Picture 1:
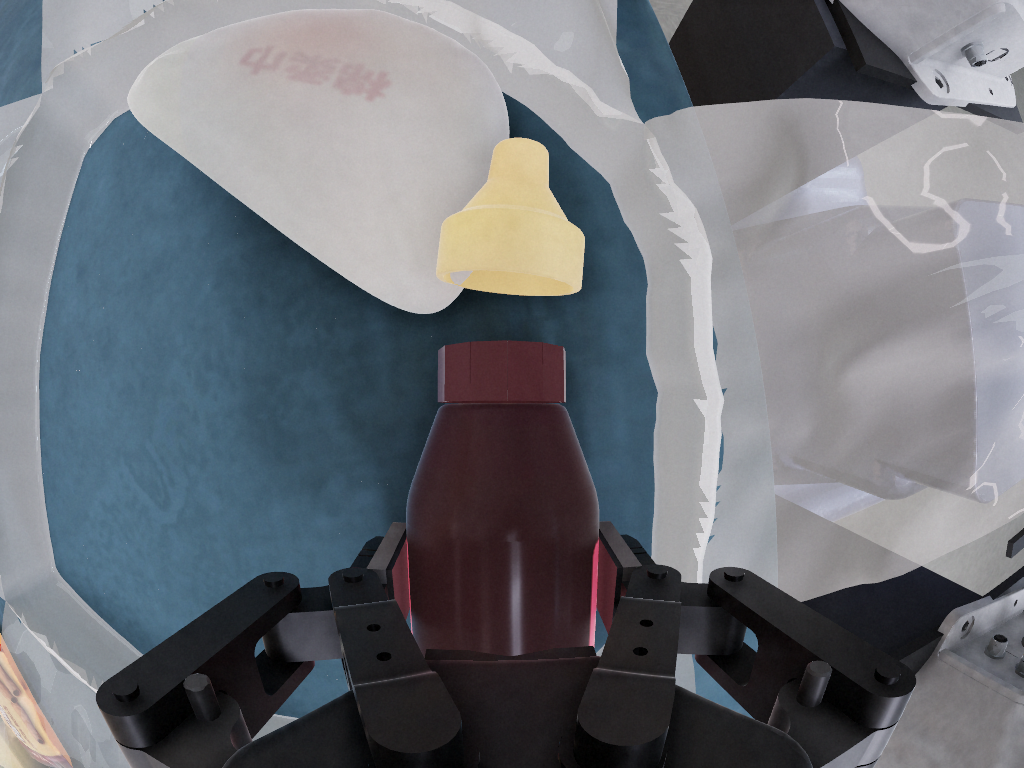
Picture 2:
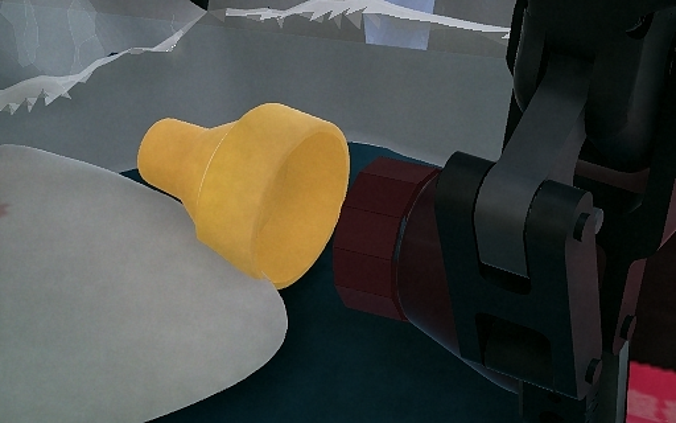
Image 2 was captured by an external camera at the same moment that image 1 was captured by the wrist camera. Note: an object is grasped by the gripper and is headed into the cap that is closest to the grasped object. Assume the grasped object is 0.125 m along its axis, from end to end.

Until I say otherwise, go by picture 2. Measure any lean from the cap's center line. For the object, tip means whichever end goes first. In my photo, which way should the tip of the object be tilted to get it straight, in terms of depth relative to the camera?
Toward the camera

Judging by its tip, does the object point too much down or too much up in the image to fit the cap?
down
